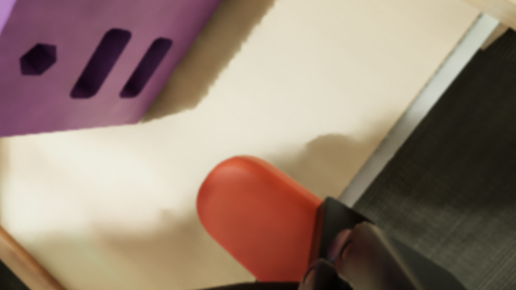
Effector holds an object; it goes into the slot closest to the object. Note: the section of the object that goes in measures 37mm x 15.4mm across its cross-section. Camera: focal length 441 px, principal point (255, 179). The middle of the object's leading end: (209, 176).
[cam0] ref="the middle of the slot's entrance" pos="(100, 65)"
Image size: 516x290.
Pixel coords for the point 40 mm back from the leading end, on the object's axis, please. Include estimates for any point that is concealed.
(286, 237)
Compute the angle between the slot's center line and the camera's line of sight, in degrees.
58°
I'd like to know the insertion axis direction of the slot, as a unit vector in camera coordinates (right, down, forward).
[-0.70, -0.70, 0.15]
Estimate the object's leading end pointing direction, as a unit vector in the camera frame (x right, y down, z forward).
[-0.78, -0.61, 0.15]
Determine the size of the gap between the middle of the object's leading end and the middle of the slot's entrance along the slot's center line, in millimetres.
69.5 mm
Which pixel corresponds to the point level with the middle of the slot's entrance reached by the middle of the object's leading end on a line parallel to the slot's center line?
(101, 64)
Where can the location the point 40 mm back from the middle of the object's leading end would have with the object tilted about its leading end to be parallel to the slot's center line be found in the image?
(278, 247)
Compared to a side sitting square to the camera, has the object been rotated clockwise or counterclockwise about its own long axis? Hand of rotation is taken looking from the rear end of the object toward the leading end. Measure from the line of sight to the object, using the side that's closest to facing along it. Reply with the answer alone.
counterclockwise
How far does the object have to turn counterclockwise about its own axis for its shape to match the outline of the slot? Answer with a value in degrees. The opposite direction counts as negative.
1
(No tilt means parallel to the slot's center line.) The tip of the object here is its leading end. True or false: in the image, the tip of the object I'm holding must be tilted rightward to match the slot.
True
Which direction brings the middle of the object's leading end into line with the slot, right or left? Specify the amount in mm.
left, 0.4 mm
